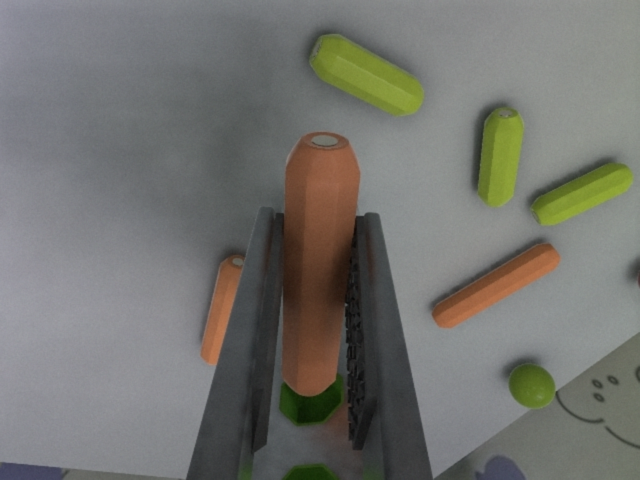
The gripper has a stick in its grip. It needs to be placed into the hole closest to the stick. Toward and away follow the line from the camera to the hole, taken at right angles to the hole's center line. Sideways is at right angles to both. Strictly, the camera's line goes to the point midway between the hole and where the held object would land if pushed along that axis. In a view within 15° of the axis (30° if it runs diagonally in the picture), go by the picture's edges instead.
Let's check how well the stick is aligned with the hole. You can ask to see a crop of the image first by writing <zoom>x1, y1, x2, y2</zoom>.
<zoom>180, 220, 440, 480</zoom>
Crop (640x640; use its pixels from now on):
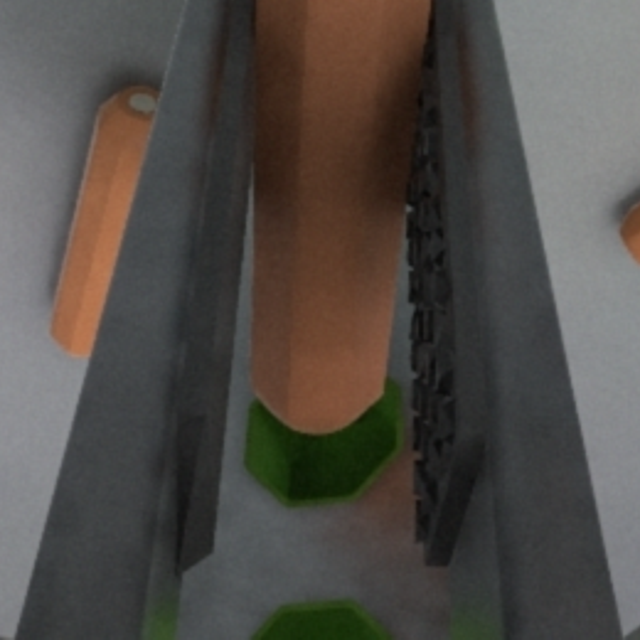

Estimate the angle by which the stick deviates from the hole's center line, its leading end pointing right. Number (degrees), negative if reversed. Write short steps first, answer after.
Leading end at (315, 400)
50 mm back along its center line: (335, 103)
If it were straight, that would be at (188, 153)
The difference has a component of 154.7 px right
At about 9.38 px/mm, that's 154.7 / 9.38 = 16.5 mm
Its tail end leans asin(16.5 / 50) = 19° that way, so its leading end points left
=> -19

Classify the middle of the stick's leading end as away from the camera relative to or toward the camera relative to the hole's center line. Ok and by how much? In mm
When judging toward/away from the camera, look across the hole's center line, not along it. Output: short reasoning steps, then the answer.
Leading end at (315, 400), hole at (323, 426)
Gap along the axis ≈ 4.1 mm
Pushed straight in, it lands at (323, 416)
Its miss has a component of 9.0 px away from the camera
Scale that way ≈ 6.4 px/mm
Offset = 9.0 / 6.4 = 1.4 mm
=> Away, 1.4 mm
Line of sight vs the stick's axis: 38 degrees
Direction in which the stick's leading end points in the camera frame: [-0.06, 0.82, 0.57]
